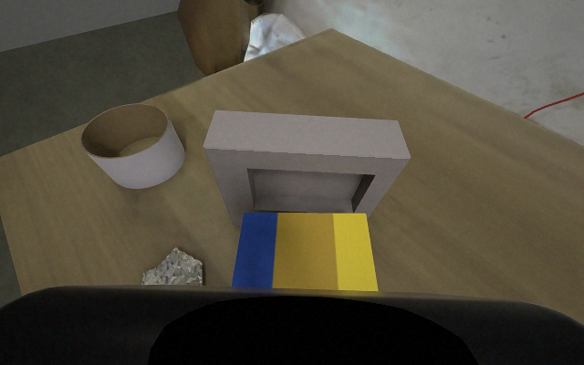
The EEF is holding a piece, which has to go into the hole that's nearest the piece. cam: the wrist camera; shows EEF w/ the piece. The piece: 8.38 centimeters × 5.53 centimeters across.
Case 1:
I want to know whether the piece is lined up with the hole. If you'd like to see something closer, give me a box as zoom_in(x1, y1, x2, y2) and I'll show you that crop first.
zoom_in(200, 90, 460, 350)
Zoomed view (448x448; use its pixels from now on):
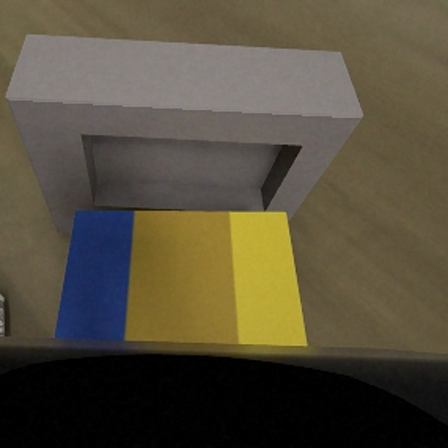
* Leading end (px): [179, 238]
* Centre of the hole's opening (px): [185, 179]
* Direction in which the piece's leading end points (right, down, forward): [0.04, -0.83, 0.56]

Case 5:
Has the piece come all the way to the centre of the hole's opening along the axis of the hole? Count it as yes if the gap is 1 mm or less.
No
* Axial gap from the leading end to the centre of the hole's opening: 18.3 mm
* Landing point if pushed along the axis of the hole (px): [179, 202]

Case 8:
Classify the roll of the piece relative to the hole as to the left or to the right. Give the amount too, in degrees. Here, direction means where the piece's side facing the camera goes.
6° left

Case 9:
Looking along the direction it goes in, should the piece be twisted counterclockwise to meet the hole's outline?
No.

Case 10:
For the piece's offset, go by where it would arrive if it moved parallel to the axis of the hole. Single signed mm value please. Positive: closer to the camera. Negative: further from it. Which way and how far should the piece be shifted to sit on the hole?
21.1

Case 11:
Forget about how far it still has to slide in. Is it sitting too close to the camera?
No

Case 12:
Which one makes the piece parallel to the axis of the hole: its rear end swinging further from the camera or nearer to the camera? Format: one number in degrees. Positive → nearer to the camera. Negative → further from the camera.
1
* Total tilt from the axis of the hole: 2°
